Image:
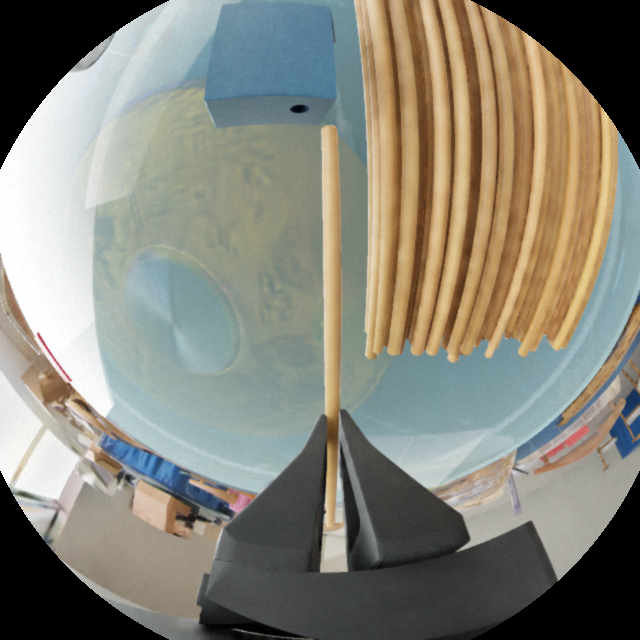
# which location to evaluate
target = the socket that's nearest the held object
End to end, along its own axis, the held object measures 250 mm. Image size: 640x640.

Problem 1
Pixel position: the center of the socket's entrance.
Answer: (299, 109)
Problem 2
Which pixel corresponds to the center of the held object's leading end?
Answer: (329, 127)
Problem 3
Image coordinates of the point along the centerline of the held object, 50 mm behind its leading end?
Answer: (332, 268)
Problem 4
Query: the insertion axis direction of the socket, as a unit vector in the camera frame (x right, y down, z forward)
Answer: [-0.02, -0.94, -0.35]
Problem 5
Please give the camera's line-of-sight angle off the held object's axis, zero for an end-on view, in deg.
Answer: 65.5°
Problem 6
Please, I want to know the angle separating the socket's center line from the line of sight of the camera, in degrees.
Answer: 60.8°
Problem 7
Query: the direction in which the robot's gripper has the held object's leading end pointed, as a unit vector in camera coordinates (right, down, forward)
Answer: [-0.02, -0.93, -0.36]
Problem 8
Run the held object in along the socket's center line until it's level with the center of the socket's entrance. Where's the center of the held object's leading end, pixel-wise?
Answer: (328, 107)
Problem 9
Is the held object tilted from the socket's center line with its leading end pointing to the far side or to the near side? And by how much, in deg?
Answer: near side, 0.2°
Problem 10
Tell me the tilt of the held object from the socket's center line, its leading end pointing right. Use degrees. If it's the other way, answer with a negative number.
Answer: 0.1
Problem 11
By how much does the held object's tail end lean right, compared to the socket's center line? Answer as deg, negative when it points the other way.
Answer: -0.1
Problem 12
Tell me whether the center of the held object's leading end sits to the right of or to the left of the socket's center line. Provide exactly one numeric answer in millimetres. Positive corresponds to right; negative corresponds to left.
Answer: 10
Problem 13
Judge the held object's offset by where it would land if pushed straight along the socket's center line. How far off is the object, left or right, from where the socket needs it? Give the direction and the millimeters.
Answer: 10 mm right
